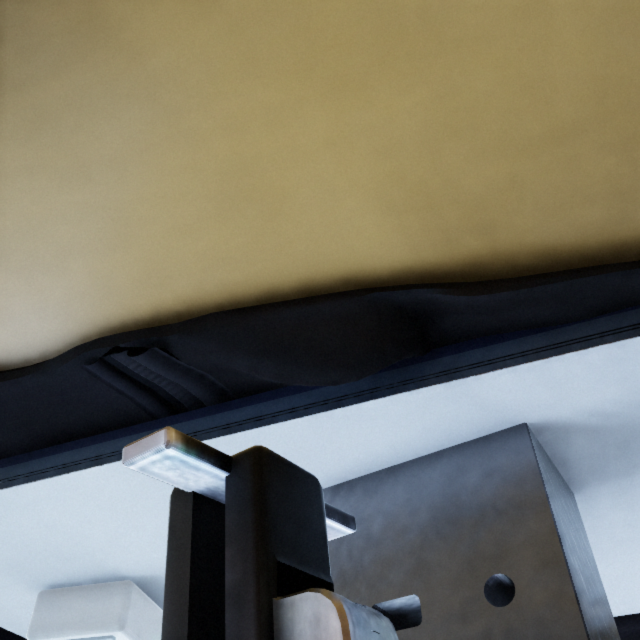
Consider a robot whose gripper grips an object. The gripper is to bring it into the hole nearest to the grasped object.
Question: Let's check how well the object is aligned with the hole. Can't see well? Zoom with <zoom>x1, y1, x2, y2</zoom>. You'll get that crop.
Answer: <zoom>280, 390, 530, 640</zoom>
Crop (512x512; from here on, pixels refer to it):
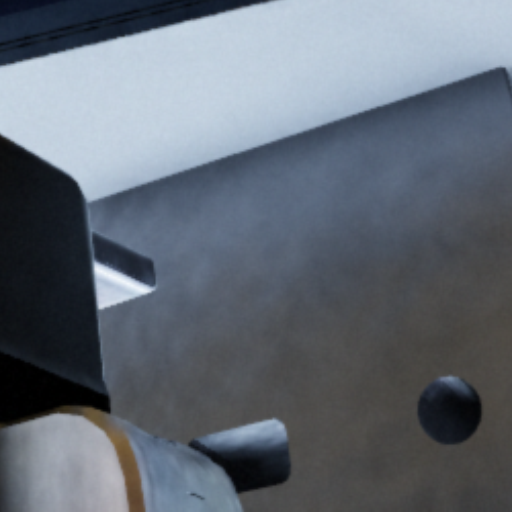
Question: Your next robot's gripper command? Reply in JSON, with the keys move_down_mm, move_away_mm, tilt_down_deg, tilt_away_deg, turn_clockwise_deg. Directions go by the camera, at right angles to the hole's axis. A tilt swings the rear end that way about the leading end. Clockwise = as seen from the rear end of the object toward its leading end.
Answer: {"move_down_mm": 8.4, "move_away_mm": 4.1, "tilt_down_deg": -7, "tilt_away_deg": 4, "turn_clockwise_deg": 1}
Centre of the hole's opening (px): (237, 460)
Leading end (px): (117, 287)
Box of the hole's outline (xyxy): [185, 416, 292, 504]
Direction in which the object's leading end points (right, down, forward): [0.54, 0.46, 0.70]
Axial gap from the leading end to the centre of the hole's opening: 45.4 mm
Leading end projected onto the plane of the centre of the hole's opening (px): (294, 417)
